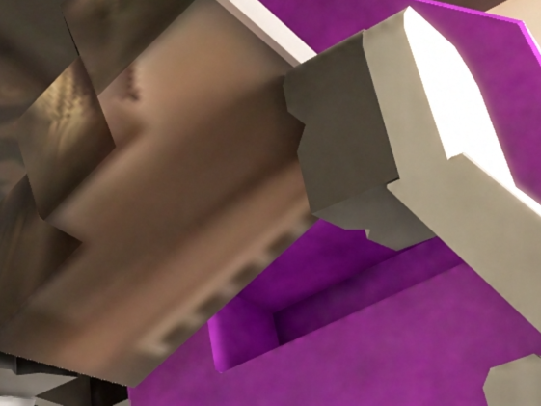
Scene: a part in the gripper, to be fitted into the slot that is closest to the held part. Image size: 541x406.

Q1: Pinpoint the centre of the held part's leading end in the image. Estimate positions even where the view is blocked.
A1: [239, 230]
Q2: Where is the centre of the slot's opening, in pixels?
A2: [335, 264]
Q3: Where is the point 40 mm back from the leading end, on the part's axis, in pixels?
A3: [14, 111]
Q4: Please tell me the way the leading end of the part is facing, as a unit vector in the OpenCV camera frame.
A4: [0.58, 0.47, 0.67]
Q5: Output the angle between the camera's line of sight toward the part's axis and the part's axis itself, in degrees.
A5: 42°
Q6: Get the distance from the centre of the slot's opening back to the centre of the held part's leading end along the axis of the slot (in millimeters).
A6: 25.7 mm
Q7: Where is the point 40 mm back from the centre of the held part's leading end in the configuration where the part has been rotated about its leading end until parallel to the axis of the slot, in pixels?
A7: [30, 106]
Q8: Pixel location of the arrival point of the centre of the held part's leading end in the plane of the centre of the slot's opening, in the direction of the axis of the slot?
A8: [328, 283]
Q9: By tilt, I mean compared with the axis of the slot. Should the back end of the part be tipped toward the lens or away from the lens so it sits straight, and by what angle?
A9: Toward the lens, 3°
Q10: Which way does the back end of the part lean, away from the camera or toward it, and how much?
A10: Away from the camera, 3 degrees.
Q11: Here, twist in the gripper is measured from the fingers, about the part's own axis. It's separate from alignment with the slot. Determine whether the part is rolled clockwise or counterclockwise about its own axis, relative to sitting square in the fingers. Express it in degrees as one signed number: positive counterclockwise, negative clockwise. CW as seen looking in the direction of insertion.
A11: 21
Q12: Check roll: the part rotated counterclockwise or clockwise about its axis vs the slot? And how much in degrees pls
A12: Counterclockwise, 16°
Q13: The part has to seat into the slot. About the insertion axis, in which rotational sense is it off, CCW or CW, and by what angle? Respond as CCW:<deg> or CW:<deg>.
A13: CCW:16
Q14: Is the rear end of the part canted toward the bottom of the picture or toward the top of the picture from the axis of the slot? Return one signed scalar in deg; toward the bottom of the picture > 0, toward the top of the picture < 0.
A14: 2
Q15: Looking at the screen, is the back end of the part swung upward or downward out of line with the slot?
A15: downward
